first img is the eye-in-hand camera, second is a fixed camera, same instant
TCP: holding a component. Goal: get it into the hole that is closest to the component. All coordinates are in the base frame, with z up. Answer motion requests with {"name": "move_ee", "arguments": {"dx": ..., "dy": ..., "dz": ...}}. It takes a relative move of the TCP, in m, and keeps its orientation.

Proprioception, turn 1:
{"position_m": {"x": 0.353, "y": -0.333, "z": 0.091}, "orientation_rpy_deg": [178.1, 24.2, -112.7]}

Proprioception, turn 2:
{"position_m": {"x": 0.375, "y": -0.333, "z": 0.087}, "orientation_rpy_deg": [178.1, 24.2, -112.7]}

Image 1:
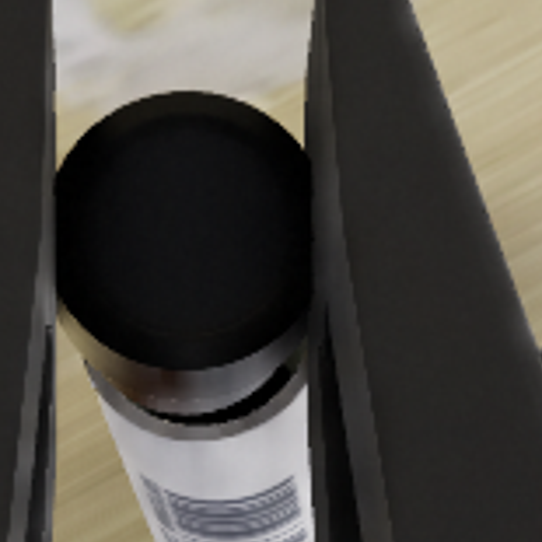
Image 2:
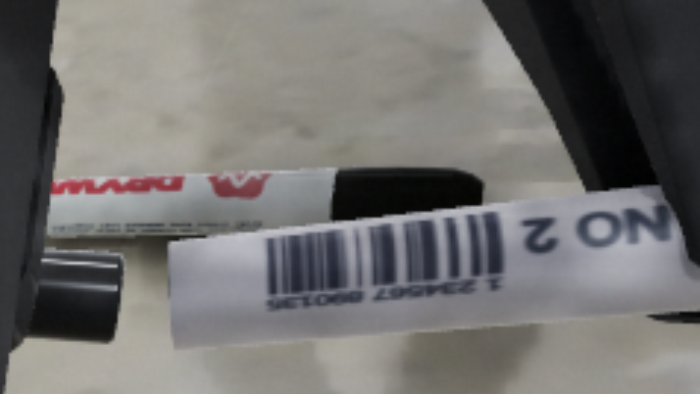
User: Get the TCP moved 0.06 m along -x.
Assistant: {"name": "move_ee", "arguments": {"dx": -0.060, "dy": 0.000, "dz": 0.000}}
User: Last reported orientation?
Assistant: [178.1, 24.2, -112.7]
